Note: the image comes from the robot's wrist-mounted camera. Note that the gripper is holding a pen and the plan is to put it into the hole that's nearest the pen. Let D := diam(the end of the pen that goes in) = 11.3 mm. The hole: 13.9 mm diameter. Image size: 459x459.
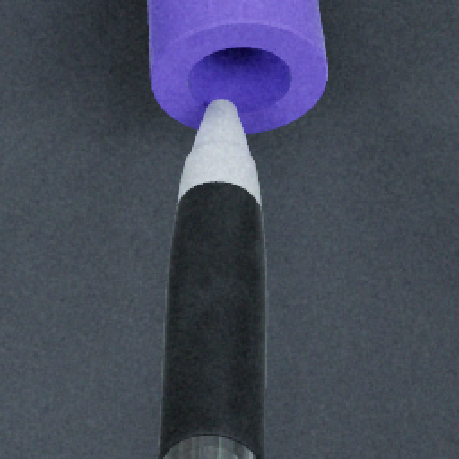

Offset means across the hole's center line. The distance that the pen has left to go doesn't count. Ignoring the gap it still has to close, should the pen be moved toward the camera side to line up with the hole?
Yes
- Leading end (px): (221, 109)
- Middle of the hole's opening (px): (239, 81)
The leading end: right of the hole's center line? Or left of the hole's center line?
Left
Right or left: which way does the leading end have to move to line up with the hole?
Right
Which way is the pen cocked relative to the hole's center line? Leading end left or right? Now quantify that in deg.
4 degrees right
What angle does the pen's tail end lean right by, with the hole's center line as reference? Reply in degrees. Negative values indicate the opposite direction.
-4
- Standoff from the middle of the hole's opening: 1.3 mm
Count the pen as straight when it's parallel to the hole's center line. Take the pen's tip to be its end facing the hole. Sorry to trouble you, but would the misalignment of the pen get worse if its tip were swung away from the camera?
Yes
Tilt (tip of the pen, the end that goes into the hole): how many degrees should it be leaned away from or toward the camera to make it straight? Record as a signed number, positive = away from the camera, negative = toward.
-12°
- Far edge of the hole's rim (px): (242, 113)
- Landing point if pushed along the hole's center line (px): (221, 101)
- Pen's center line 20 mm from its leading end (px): (218, 222)
